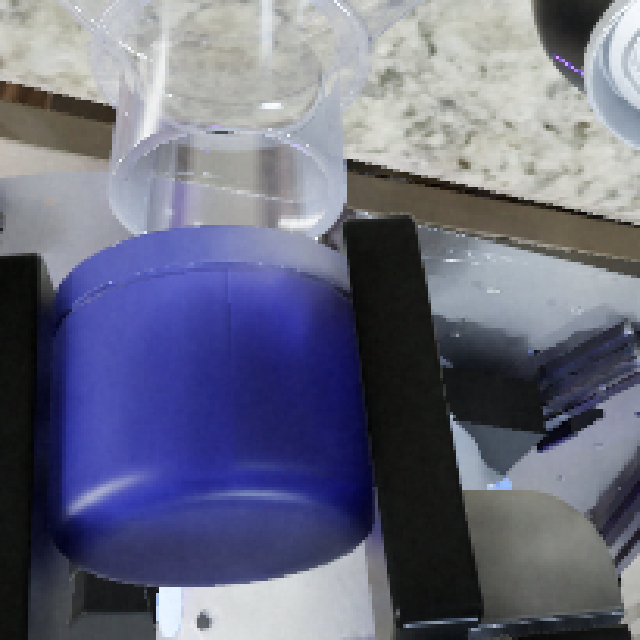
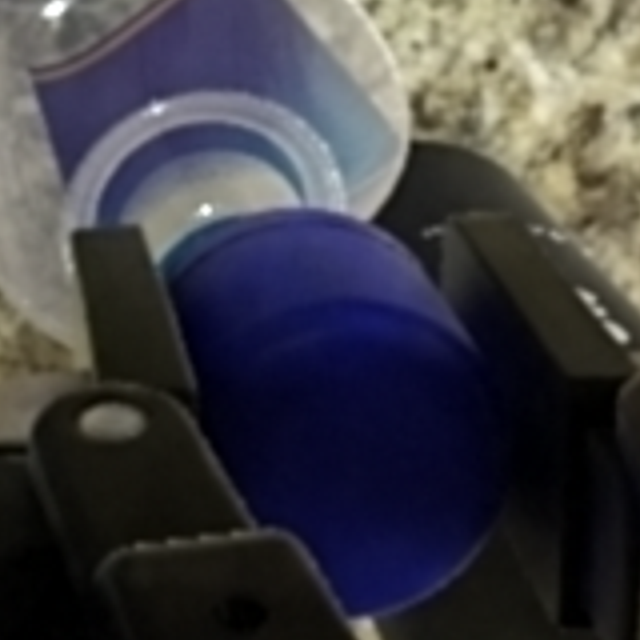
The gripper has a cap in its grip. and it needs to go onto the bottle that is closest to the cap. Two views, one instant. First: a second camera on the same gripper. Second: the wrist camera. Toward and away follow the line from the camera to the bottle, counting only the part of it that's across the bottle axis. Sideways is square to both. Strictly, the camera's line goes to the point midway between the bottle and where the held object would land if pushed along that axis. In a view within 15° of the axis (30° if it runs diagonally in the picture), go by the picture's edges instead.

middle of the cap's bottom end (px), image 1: [210, 300]
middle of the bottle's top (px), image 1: [227, 195]
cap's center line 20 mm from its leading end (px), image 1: [216, 506]
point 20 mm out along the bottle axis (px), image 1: [223, 369]
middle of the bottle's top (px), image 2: [243, 308]
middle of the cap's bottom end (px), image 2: [288, 354]
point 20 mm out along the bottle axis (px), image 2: [294, 414]
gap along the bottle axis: 11.8 mm
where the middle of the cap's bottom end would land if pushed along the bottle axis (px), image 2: [258, 296]
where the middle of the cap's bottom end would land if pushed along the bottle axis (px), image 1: [213, 203]
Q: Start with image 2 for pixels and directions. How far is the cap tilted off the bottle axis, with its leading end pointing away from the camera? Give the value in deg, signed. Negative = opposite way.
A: +5.9
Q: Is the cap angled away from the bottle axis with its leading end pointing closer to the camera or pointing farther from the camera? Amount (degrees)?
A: farther, 5.9 degrees
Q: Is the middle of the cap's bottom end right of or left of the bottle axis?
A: right
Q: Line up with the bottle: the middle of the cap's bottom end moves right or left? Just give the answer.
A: left
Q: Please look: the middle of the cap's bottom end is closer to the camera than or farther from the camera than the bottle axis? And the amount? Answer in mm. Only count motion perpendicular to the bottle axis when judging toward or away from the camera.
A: closer, 0.5 mm
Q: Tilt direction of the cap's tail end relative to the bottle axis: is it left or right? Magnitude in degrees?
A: left, 0.8 degrees
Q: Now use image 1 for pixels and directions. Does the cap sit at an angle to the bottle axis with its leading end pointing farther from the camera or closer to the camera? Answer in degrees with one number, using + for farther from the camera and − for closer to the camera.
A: -4.8
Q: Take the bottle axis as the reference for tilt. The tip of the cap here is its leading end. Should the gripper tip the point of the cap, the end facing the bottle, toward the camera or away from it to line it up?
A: Away from it
